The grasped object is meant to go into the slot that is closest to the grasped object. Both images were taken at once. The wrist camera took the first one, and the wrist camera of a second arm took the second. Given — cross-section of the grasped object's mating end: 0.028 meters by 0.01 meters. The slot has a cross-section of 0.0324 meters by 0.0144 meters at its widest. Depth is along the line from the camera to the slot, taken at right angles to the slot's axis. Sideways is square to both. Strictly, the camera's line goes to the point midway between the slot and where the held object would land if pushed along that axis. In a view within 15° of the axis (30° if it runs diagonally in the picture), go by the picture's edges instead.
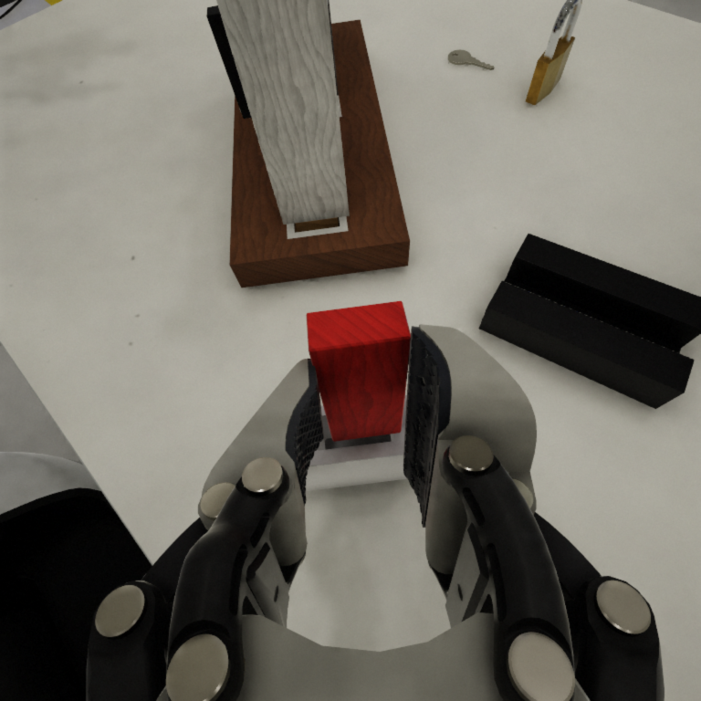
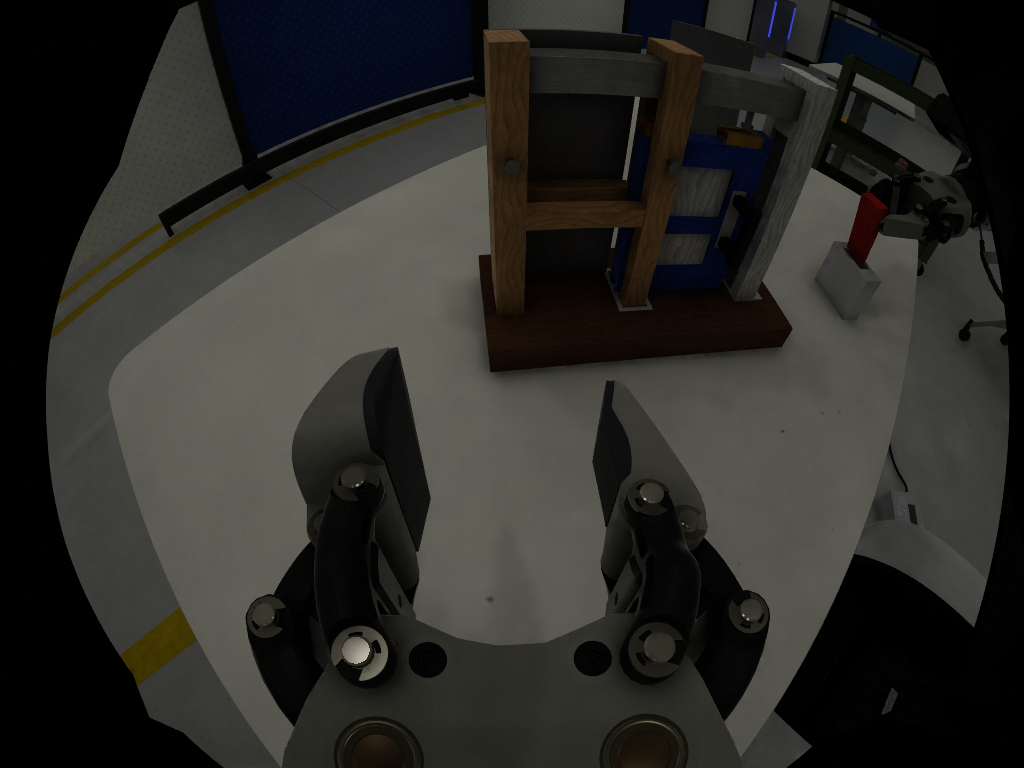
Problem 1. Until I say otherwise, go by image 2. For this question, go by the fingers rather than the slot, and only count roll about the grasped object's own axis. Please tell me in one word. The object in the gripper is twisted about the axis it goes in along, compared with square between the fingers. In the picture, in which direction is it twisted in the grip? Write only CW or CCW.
CCW
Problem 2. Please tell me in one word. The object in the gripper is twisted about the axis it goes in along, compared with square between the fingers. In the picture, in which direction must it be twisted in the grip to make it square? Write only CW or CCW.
CW
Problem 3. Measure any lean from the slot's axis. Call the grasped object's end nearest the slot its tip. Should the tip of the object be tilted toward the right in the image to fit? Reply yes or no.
no
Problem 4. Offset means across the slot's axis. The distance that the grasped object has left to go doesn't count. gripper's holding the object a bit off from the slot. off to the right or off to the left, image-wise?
to the left
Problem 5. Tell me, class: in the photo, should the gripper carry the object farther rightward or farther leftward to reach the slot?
It should carry it farther rightward.
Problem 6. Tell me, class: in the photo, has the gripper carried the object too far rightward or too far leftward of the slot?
It has carried it too far leftward.
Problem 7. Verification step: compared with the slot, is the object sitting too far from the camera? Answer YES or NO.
YES
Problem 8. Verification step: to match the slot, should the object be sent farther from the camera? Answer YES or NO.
NO
